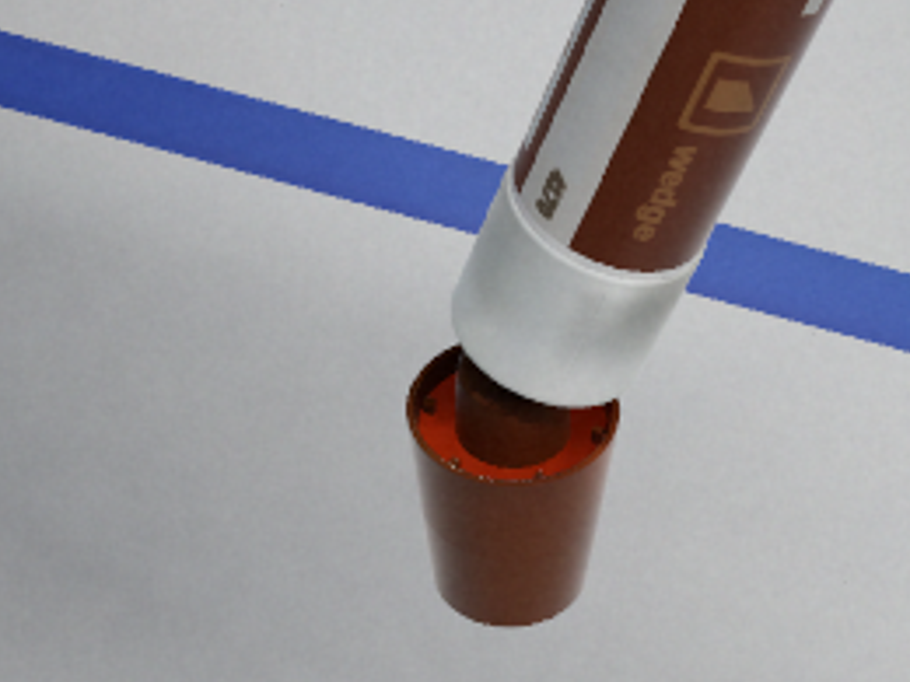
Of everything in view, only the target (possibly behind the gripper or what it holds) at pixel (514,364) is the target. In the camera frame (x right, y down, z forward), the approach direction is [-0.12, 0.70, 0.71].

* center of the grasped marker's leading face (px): (547, 332)
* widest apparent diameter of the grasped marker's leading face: 204 px
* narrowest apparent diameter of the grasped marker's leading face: 135 px
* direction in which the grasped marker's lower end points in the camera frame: [-0.41, 0.66, 0.63]
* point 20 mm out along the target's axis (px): (518, 194)
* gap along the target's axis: 3 mm
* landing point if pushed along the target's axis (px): (546, 358)
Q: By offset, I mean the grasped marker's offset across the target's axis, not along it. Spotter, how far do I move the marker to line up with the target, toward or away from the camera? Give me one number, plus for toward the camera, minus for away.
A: +1 mm
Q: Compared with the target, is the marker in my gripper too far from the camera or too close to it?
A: It's too far from the camera.
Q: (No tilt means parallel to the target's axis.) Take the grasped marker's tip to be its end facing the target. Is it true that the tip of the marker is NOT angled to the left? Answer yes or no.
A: no
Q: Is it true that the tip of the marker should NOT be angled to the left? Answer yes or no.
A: yes
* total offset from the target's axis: 3 mm
